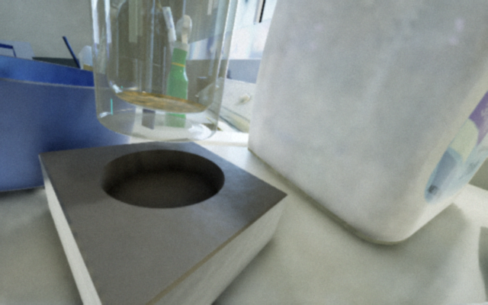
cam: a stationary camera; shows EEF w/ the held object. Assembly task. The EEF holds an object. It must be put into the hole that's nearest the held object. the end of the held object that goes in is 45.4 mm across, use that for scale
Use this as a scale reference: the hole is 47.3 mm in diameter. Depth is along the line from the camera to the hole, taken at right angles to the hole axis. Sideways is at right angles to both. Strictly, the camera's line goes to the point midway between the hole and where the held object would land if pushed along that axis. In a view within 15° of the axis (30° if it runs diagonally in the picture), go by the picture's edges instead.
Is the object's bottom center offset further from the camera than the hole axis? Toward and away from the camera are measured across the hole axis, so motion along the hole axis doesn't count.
yes
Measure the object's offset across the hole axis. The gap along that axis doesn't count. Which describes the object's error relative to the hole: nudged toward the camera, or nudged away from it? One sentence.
It's nudged away from the camera.
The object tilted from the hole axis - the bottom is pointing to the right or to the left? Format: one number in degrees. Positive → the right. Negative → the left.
0
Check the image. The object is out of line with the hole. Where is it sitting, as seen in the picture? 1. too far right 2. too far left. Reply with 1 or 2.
2
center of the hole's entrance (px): (170, 171)
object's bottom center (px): (164, 125)
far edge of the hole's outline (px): (170, 149)
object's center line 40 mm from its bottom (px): (171, 17)
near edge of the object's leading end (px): (161, 143)
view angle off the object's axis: 74°
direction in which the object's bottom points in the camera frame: [-0.22, 0.91, 0.35]
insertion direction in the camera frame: [-0.22, 0.91, 0.34]
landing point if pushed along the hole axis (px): (162, 160)
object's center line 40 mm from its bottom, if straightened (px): (171, 17)
